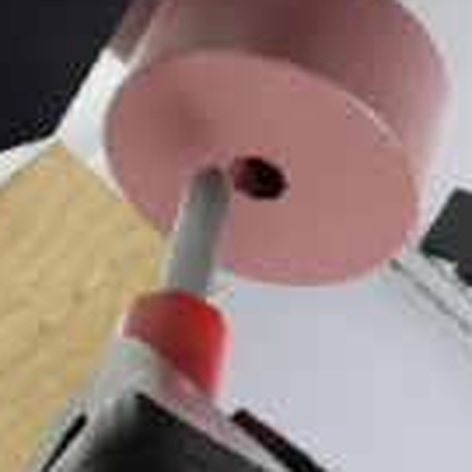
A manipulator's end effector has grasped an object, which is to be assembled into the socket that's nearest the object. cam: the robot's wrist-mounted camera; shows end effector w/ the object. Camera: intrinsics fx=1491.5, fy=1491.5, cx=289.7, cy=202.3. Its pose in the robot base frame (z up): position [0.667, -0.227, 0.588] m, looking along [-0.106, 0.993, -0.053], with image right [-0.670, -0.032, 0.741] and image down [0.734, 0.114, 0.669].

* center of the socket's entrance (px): (256, 178)
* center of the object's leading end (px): (213, 172)
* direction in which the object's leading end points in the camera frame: [0.11, -0.63, 0.77]
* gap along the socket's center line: 4.6 mm
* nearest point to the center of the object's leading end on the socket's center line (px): (248, 198)
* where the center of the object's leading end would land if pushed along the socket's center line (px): (222, 152)

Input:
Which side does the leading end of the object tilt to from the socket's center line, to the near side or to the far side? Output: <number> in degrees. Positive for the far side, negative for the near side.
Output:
11

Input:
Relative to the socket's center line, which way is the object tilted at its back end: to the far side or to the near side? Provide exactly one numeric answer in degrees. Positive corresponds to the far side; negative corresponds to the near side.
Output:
-11

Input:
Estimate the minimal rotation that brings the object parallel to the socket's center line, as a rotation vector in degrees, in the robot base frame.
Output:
[0, 6, 11]

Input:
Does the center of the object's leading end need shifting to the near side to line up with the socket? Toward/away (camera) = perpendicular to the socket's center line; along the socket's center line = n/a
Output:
no

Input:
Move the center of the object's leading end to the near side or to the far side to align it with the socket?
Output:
far side

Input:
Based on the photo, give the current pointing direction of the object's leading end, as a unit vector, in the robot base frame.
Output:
[-0.61, 0.69, -0.38]

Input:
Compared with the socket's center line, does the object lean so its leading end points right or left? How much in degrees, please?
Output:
left, 7°

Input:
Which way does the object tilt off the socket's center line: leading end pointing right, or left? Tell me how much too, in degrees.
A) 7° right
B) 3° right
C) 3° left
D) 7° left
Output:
D
